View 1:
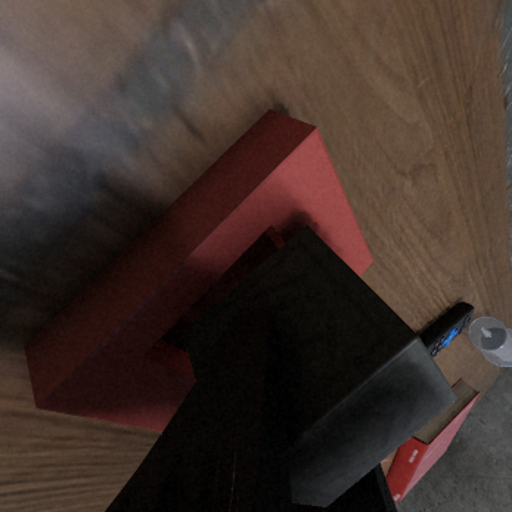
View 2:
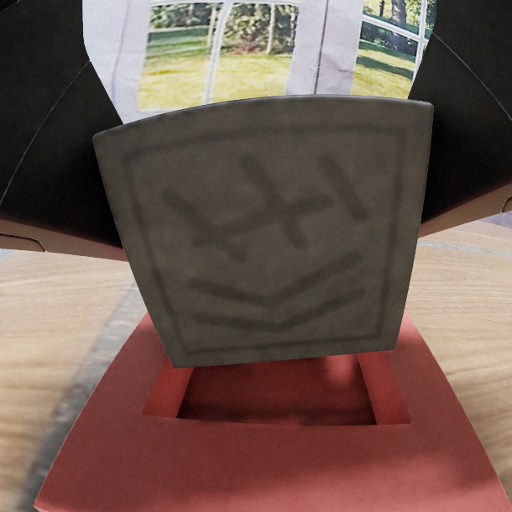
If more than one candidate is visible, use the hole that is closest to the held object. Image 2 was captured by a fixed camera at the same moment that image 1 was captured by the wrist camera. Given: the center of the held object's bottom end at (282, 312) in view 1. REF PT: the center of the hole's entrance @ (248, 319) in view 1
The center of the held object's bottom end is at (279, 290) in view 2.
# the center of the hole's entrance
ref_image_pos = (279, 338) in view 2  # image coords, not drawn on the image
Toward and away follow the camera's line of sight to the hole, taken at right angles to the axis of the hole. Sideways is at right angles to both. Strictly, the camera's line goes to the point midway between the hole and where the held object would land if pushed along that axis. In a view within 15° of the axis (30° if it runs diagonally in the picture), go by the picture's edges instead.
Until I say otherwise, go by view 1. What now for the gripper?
Swing the held object's tail end 10.3° right and 6.2° away from the camera, pivoting on its leading end. Roll it 2.9° clockwise, as seen from its tail end. Move the held object 1.12 cm left. Then guide it straight in.

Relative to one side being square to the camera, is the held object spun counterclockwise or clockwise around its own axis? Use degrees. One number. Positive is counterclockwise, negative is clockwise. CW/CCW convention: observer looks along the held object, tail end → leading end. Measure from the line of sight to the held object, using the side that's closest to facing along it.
11.1

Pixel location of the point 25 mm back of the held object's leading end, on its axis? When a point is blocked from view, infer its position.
(314, 362)

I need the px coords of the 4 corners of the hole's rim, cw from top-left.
(271, 224), (323, 293), (231, 393), (141, 357)

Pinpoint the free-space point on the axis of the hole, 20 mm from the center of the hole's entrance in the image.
(279, 353)

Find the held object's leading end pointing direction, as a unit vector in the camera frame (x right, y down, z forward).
[-0.42, -0.52, 0.74]

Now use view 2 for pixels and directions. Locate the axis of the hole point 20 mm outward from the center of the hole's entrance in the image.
(282, 269)

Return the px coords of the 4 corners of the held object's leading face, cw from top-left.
(207, 254), (348, 242), (396, 351), (172, 370)

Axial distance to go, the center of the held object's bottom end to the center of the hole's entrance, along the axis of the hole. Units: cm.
0.93 cm

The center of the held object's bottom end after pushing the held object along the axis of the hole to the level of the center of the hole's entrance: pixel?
(278, 318)

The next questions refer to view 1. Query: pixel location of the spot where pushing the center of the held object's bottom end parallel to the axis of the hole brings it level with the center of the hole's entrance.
(267, 298)
